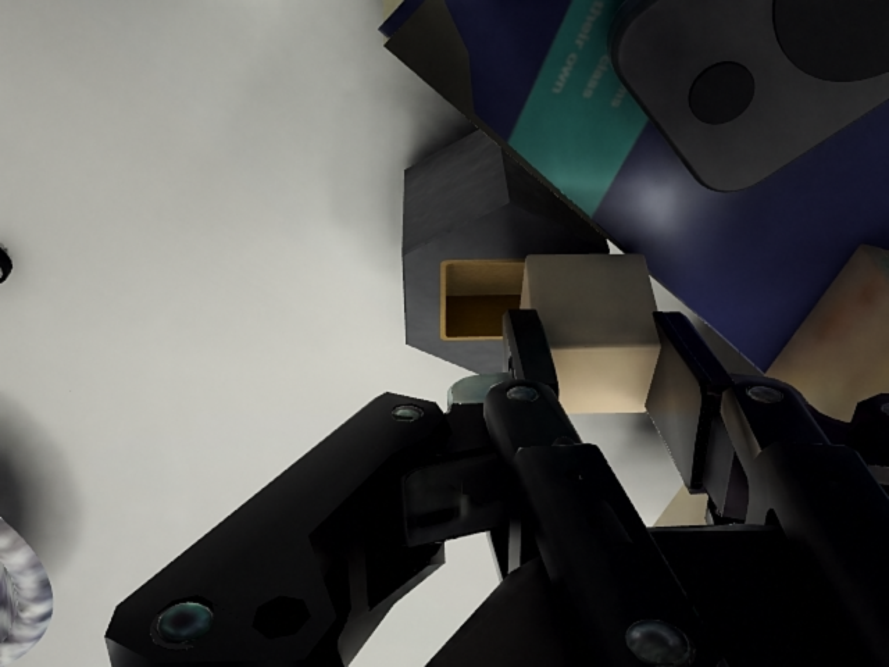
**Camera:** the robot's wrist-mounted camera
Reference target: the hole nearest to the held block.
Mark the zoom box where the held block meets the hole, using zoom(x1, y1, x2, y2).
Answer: zoom(350, 0, 810, 460)
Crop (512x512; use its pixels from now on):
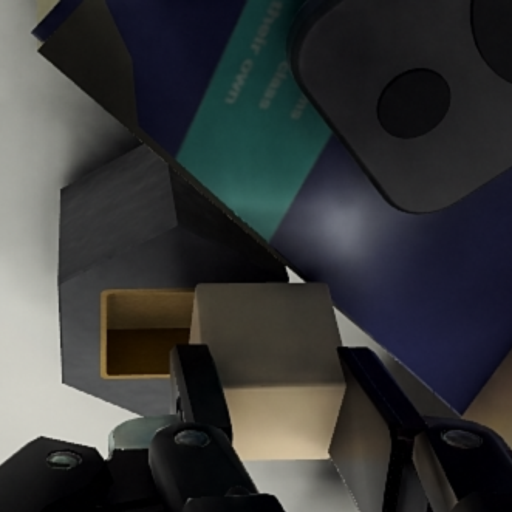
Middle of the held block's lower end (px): [254, 320]
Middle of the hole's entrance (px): [170, 334]
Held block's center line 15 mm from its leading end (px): [265, 371]
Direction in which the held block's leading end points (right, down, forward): [-0.03, -0.72, 0.70]
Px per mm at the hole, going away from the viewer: 3.6
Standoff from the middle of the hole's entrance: 0.006 m
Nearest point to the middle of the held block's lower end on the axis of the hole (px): [173, 351]
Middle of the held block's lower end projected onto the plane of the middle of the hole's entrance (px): [250, 304]
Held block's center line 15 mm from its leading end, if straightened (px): [266, 366]

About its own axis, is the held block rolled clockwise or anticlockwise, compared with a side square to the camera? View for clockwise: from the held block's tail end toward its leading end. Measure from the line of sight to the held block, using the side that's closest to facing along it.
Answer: Clockwise

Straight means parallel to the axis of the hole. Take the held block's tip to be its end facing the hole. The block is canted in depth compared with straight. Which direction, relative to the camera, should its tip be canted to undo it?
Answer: Away from the camera

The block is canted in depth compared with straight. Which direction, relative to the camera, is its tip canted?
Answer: Toward the camera

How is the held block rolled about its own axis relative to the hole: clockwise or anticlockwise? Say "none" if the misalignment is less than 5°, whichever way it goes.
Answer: none

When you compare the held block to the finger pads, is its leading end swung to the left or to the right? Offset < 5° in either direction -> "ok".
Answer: ok

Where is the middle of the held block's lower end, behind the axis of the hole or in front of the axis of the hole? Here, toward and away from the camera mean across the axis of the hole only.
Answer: In front

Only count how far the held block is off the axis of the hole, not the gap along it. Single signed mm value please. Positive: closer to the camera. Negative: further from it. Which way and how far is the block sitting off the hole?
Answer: 4
